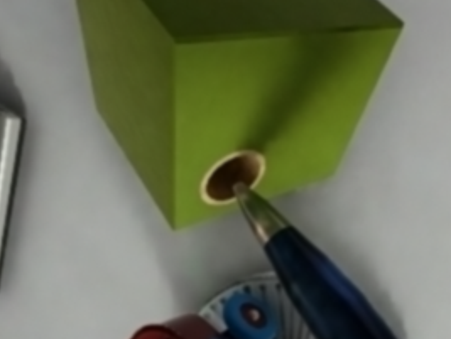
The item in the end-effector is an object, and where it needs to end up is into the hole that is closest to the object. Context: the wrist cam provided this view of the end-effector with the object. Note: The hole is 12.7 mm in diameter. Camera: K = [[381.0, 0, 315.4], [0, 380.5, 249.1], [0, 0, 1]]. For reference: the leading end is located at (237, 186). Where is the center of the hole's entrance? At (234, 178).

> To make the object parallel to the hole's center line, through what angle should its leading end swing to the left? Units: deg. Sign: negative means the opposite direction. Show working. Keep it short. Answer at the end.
Leading end at (237, 186)
30 mm back along its center line: (328, 301)
If it were straight, that would be at (325, 304)
The difference has a component of 4.2 px to the right
At about 5.65 px/mm, that's 4.2 / 5.65 = 0.7 mm
Its back end leans asin(0.7 / 30) = 1° that way, so its leading end points to the left
=> -1

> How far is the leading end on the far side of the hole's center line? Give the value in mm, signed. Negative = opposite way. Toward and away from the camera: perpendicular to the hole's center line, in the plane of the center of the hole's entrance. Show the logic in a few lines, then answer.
Leading end at (237, 186), hole at (234, 178)
Gap along the axis ≈ 3.0 mm
Pushed straight in, it lands at (230, 176)
Its miss has a component of 4.5 px nearer to the camera
Scale that way ≈ 2.81 px/mm
Offset = 4.5 / 2.81 = 1.6 mm
=> -1.6

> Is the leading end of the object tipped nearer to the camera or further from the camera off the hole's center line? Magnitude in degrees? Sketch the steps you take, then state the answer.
Leading end at (237, 186)
30 mm back along its center line: (328, 301)
If it were straight, that would be at (325, 304)
The difference has a component of 0.2 px nearer to the camera
At about 1.08 px/mm, that's 0.2 / 1.08 = 0.2 mm
Its back end leans asin(0.2 / 30) = 0° that way
=> 0°

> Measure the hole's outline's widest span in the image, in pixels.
61

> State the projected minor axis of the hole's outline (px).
35

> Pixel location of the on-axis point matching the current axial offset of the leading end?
(241, 188)
